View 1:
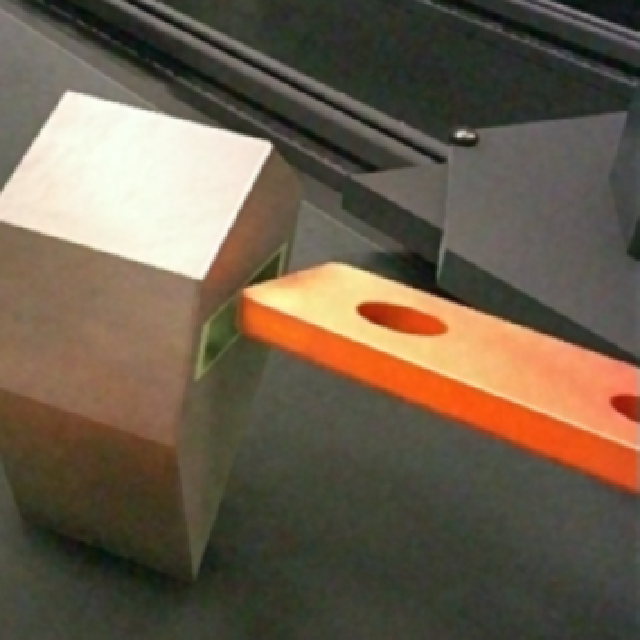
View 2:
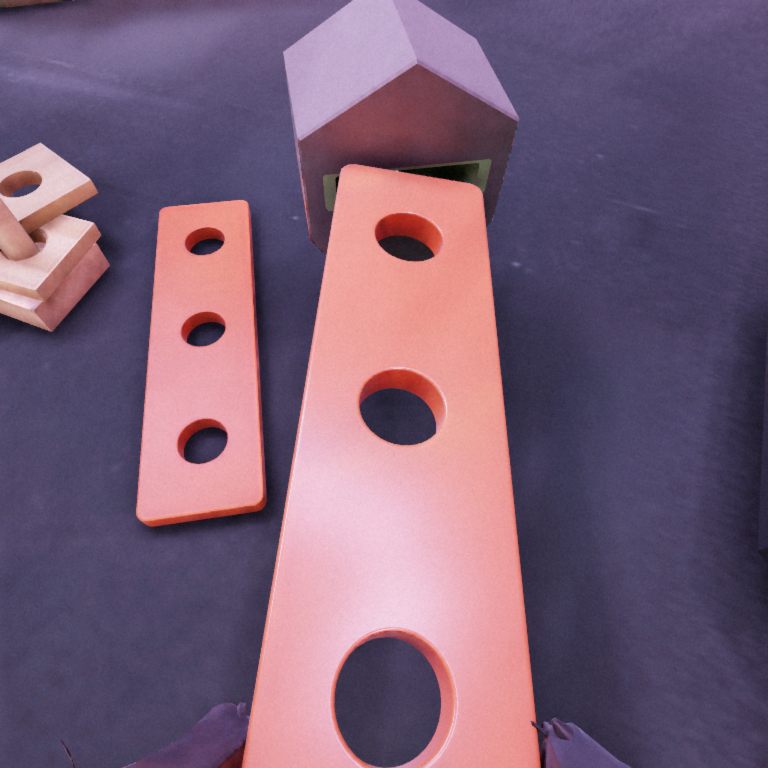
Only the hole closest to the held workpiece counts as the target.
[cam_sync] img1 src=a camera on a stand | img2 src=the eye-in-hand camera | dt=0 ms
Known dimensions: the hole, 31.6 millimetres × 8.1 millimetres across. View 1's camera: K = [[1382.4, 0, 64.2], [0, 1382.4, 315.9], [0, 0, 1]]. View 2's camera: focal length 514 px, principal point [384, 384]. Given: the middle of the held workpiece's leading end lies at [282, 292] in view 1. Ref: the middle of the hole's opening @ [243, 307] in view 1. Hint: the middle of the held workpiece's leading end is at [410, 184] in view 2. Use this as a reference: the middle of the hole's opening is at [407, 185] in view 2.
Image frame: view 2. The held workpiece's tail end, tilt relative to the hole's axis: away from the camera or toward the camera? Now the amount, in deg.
Toward, 6°
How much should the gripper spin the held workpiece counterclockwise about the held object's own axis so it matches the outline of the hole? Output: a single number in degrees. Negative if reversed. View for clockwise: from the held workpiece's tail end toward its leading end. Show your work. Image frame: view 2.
Across its leading end, its midline runs from [342, 173] to [476, 195]
Matched to the hole, that would run from [342, 181] to [478, 188]
So it's rolled about 7° clockwise
Answer: 7
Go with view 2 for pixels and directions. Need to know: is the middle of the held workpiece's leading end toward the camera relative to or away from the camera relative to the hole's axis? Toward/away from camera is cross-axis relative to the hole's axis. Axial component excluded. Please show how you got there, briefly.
View 2: leading end at [410, 184], hole at [407, 185]
View 1: leading end at [282, 292], hole at [243, 307]
Let g be the gap along the axis, d the offset away from view 2's camera, and s the offset to the right in view 2
s ≈ 0.6 mm
In view 2 it looks 0.0 mm out along the axis: 0.64 g + 0.77 d = 0.0
In view 1 it looks 4.8 mm out along the axis: 0.97 g + 0.17 d + 0.17 s = 4.8
Solving: g = 5.7 mm, d = -4.7 mm
Answer: Toward
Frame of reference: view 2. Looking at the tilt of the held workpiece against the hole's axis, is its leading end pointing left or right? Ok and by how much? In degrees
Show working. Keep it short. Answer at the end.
Leading end at [410, 184]
50 mm back along its center line: [403, 389]
If it were straight, that would be at [477, 391]
The difference has a component of 68.6 px left
At about 6.46 px/mm, that's 68.6 / 6.46 = 10.6 mm
Its tail end leans asin(10.6 / 50) = 12° that way, so its leading end points right
Answer: Right, 12°
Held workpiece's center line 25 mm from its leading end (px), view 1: [439, 352]
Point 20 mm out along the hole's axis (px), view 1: [373, 346]
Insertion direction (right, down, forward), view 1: [-0.89, -0.28, 0.36]
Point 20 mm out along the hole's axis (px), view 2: [428, 250]
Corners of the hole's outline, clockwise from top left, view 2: [335, 176], [480, 162], [473, 193], [337, 207]
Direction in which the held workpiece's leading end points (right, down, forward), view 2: [0.05, -0.84, 0.54]
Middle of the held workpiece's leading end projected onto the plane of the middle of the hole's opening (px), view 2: [404, 167]
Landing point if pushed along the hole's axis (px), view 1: [246, 282]
